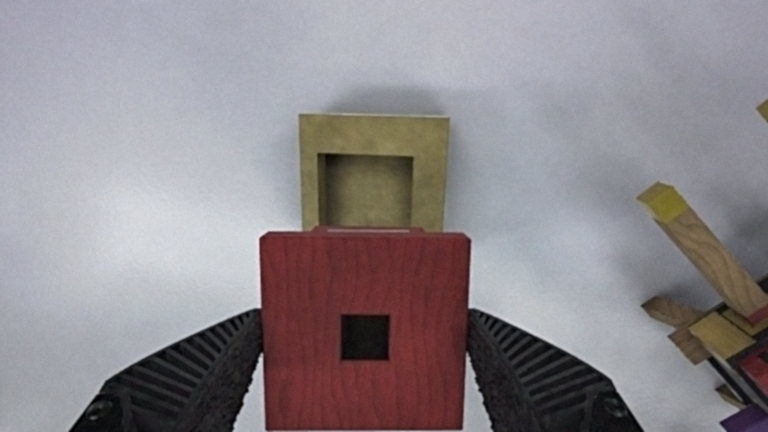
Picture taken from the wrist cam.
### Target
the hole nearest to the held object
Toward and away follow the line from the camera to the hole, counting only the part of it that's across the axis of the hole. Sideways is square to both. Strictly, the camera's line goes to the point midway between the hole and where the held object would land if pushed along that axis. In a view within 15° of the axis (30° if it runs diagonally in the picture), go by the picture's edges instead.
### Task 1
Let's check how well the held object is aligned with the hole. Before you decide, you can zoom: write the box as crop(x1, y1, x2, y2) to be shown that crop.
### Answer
crop(230, 20, 640, 430)
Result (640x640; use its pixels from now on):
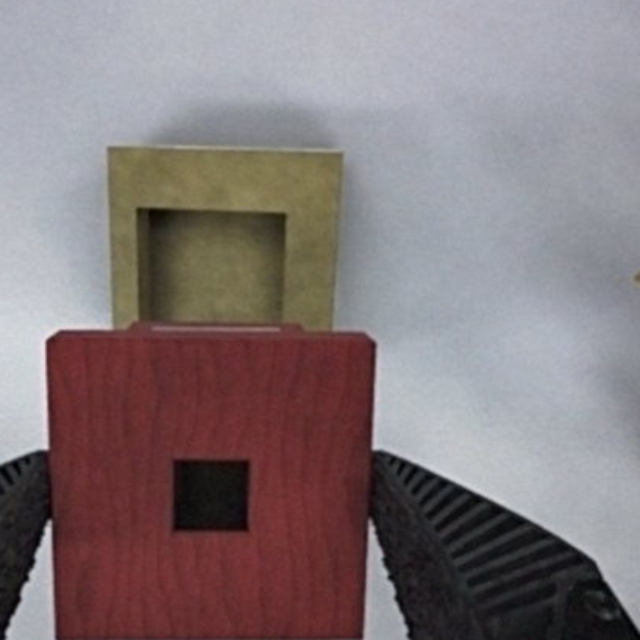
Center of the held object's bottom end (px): (216, 403)
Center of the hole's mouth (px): (209, 284)
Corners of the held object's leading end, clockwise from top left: (131, 321), (301, 322), (296, 482), (133, 482)
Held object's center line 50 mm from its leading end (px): (212, 464)
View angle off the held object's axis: 17 deg
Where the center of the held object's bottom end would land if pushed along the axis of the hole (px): (233, 360)
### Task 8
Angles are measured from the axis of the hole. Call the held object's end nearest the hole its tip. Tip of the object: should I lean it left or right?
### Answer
Right.
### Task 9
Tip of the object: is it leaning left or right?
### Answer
Left.
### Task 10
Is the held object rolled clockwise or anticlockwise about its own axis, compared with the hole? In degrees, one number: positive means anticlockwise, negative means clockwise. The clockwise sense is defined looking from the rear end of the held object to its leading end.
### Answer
+1
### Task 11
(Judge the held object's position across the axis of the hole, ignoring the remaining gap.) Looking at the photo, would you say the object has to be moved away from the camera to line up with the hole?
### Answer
No
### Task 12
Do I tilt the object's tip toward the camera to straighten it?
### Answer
Yes.
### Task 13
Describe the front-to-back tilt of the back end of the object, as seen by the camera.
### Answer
Leaning toward the camera
